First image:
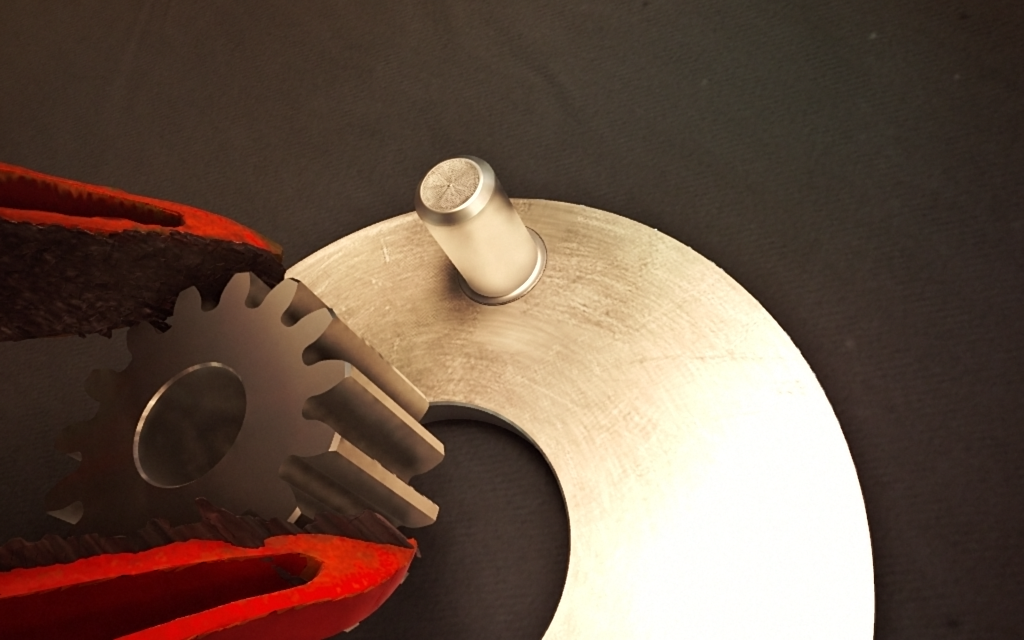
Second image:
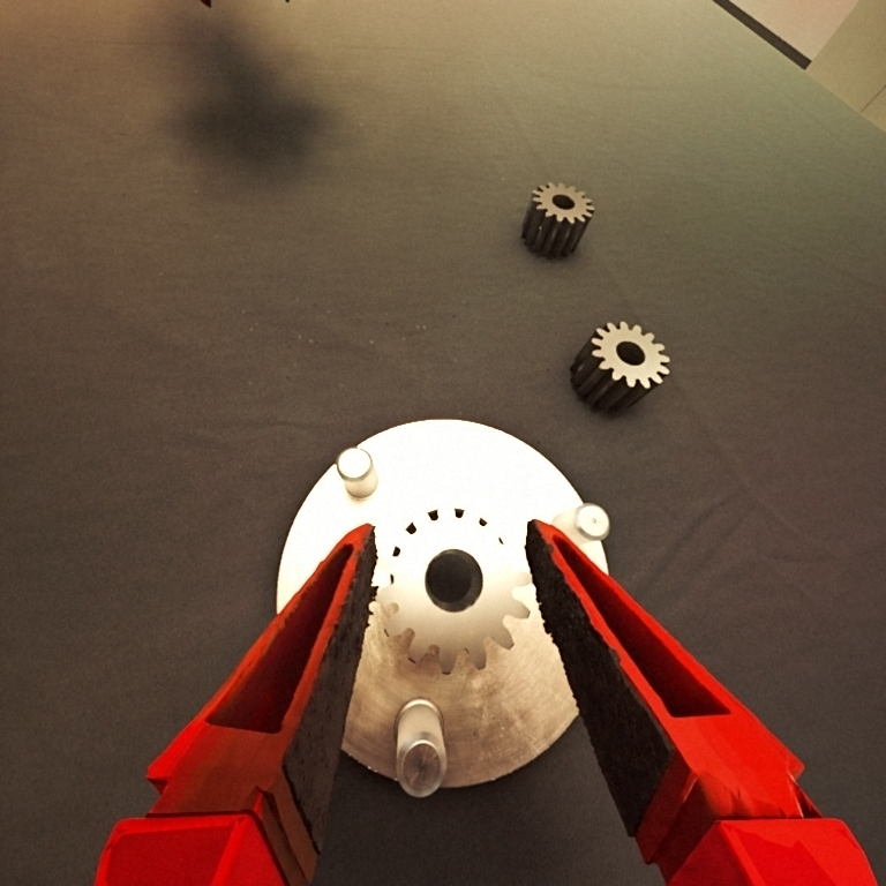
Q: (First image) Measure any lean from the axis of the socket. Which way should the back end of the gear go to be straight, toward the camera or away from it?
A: Toward the camera, by 4°.
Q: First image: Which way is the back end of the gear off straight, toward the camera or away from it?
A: Away from the camera, by 4°.
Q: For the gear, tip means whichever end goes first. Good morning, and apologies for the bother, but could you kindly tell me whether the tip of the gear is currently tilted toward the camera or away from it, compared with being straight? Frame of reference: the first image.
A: Toward
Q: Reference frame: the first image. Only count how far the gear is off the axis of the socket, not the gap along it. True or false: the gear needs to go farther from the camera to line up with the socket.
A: False
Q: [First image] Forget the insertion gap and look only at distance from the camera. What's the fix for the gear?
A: Move it toward the camera.
